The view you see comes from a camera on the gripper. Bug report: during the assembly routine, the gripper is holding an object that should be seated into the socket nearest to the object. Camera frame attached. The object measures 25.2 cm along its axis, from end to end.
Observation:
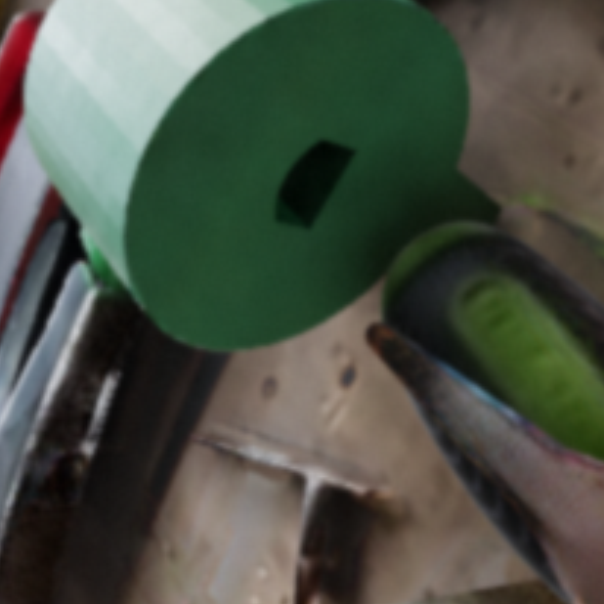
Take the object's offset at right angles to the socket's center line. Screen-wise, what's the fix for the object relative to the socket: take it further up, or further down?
Take it further up on the screen.
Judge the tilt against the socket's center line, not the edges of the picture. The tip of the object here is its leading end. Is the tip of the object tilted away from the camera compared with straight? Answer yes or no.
no
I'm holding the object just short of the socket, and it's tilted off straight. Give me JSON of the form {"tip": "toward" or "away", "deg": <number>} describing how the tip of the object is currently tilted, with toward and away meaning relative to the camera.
{"tip": "toward", "deg": 7}
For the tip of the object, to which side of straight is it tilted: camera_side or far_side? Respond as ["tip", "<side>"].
["tip", "camera_side"]
